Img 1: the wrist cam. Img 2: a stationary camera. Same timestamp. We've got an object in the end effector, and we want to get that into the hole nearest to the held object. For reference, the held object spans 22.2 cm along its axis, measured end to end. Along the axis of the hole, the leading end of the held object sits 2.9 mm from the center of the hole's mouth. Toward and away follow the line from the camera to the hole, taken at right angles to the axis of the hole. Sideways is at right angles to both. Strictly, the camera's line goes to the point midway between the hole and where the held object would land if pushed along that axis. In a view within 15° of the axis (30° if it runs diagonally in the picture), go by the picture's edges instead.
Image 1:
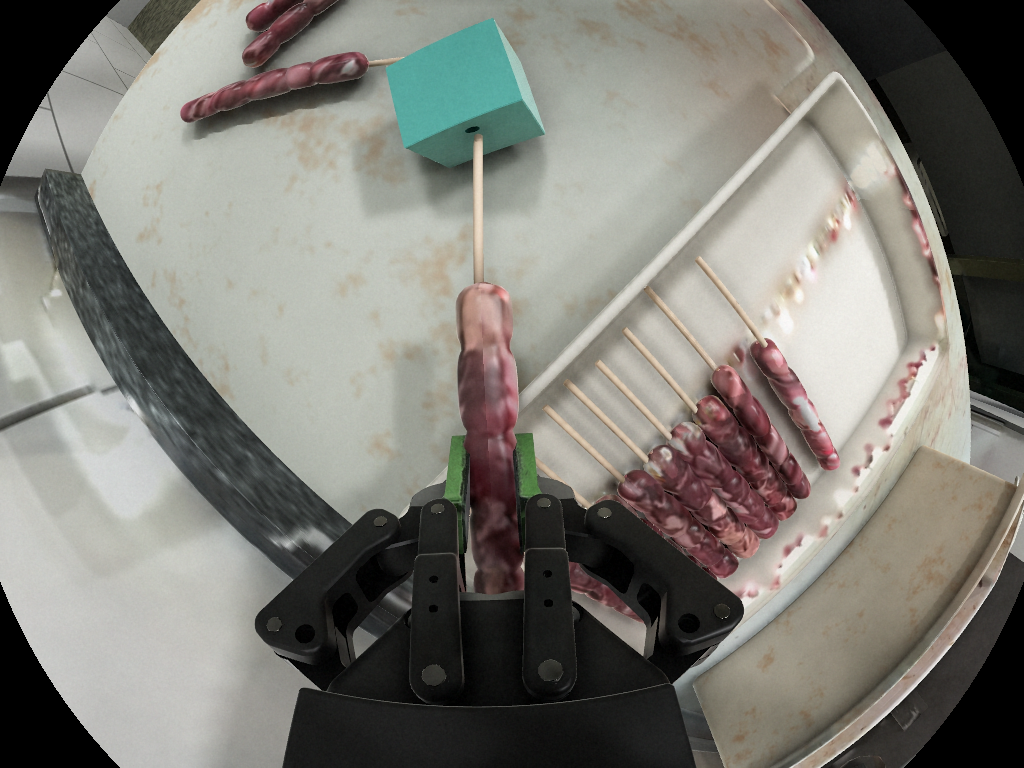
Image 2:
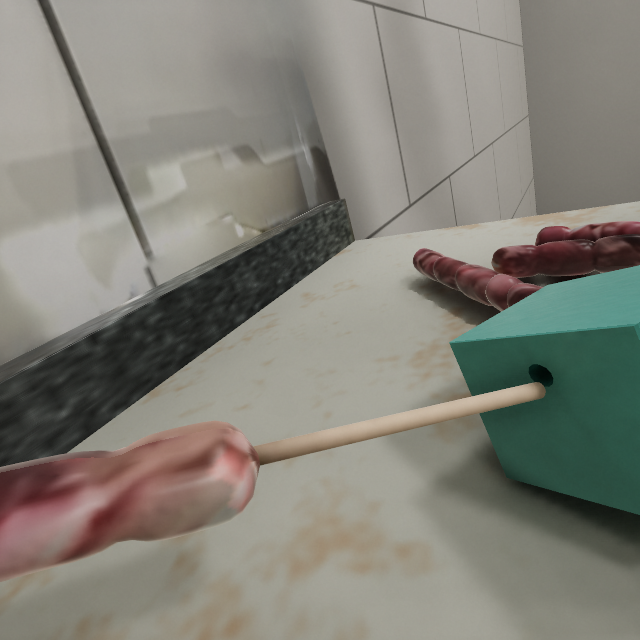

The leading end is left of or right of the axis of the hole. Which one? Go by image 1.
right
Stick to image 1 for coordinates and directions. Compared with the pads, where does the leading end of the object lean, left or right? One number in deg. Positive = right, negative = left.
0
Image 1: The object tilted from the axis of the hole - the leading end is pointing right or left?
right
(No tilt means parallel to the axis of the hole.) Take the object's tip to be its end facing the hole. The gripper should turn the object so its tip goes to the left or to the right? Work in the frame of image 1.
So the tip goes to the left.
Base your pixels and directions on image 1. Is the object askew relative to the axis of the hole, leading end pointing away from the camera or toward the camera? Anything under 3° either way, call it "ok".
away
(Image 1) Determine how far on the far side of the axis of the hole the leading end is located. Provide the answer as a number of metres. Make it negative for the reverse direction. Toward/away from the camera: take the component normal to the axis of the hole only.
0.002
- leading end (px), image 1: (478, 135)
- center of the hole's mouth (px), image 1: (472, 129)
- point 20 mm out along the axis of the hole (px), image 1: (483, 167)
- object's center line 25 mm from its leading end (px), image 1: (479, 180)
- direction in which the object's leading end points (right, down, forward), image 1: [-0.05, -1.00, -0.04]
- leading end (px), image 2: (540, 389)
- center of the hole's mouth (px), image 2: (540, 375)
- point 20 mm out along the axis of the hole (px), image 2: (487, 412)
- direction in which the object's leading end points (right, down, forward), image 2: [0.95, -0.16, 0.27]
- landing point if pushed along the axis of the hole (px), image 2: (548, 384)
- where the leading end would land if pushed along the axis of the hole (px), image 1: (476, 130)
